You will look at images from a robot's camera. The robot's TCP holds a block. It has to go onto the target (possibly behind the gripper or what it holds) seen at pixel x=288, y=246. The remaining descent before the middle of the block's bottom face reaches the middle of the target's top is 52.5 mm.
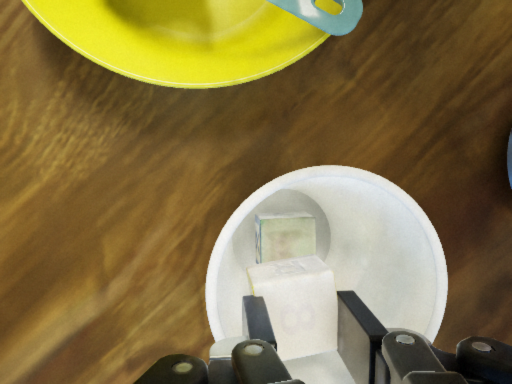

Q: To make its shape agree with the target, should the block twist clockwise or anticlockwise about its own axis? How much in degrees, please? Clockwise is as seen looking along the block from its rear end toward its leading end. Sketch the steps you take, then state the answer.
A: Across its leading end, its midline runs from [251, 300] to [320, 286]
Matched to the target, that would run from [250, 295] to [320, 291]
So it's rolled about 8° anticlockwise
Answer: 8° clockwise
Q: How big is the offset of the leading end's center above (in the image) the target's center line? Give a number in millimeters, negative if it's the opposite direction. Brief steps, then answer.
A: Leading end at [285, 293], target at [288, 246]
Gap along the axis ≈ 52.5 mm
Pushed straight on, it lands at [269, 264]
Its miss has a component of 17.7 px toward the bottom of the picture
Scale that way ≈ 1.87 px/mm
Offset = 17.7 / 1.87 = 9.5 mm
Answer: -9.5
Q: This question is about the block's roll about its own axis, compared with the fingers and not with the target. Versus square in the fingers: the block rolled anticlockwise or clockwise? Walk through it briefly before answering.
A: Across its leading end, its midline runs from [251, 300] to [320, 286]
Square in the fingers, that would run from [250, 294] to [320, 291]
So it's rolled about 8° anticlockwise
Answer: anticlockwise
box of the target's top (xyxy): [259, 216, 317, 275]
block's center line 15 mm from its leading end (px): [292, 305]
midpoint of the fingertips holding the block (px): [297, 317]
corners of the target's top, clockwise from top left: [259, 218], [316, 216], [317, 272], [261, 275]
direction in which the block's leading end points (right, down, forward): [-0.10, -0.09, 0.99]
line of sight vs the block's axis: 20°
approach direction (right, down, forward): [-0.11, -0.08, 0.99]
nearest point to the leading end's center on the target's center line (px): [311, 270]
